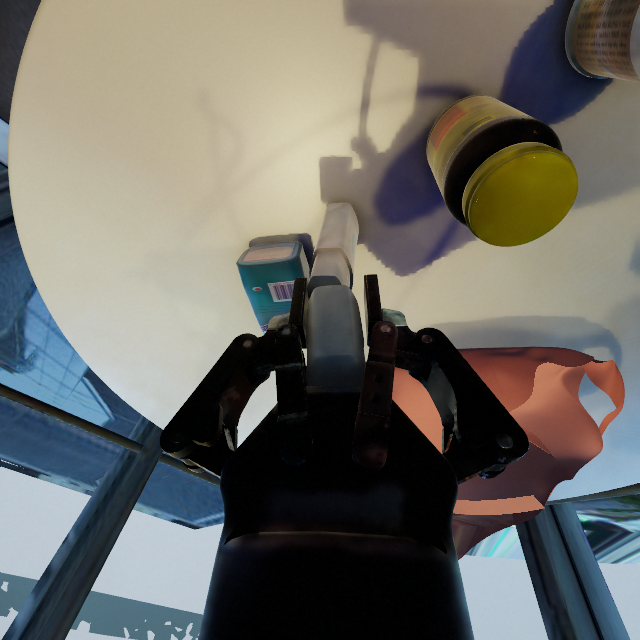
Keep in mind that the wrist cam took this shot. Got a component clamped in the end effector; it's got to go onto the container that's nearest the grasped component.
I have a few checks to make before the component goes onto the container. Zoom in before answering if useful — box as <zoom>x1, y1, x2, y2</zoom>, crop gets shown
<zoom>230, 210, 450, 430</zoom>
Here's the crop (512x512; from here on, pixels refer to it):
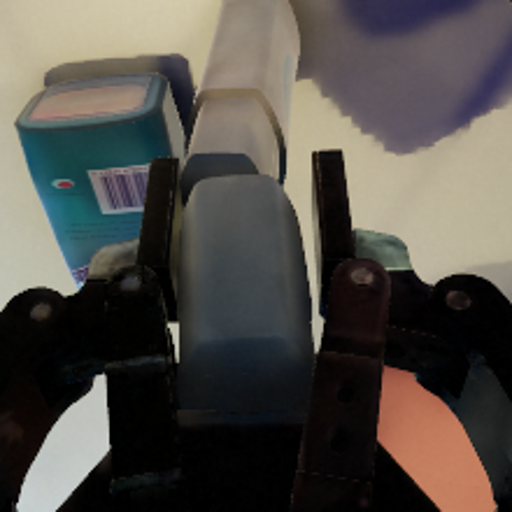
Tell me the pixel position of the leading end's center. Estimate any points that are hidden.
(241, 245)
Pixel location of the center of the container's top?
(225, 217)
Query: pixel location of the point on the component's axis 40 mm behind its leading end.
(248, 390)
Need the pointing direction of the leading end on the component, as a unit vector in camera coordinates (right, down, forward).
[-0.01, -0.75, 0.67]
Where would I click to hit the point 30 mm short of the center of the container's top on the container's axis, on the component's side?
(209, 302)
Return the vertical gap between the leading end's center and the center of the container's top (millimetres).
12.5 mm
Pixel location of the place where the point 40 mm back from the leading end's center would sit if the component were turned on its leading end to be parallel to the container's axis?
(220, 378)
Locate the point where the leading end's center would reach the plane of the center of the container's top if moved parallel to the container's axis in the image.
(246, 212)
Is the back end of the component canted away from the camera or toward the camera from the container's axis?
away
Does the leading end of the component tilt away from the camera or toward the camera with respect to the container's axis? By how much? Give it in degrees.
toward, 4.2°
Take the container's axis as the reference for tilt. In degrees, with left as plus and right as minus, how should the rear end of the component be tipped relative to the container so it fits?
+8.7°
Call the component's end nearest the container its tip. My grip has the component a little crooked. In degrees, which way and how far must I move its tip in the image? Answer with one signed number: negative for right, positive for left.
-8.7°
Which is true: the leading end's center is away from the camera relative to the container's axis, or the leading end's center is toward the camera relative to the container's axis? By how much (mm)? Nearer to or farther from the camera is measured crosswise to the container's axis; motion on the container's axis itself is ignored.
toward, 2.9 mm
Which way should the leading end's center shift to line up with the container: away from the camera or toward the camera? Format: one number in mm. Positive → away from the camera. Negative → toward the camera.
2.9
